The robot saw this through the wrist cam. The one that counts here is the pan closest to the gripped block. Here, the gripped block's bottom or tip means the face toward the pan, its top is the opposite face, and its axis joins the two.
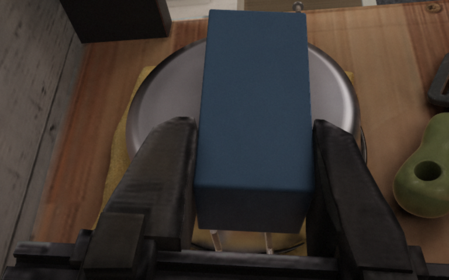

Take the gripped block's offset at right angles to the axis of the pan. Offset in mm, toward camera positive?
26.2 mm

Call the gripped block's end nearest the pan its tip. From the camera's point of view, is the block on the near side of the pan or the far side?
The near side.

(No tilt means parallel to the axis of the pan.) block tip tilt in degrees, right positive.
-8

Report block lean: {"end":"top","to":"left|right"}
{"end":"top","to":"right"}

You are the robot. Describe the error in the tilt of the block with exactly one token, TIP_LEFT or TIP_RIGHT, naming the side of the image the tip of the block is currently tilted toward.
TIP_LEFT

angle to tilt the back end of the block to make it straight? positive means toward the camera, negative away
-4°

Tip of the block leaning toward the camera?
No

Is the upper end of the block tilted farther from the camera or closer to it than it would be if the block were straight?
closer

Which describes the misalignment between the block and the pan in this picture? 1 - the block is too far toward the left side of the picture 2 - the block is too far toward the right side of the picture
2

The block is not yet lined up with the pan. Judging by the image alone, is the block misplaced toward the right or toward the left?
Toward the right
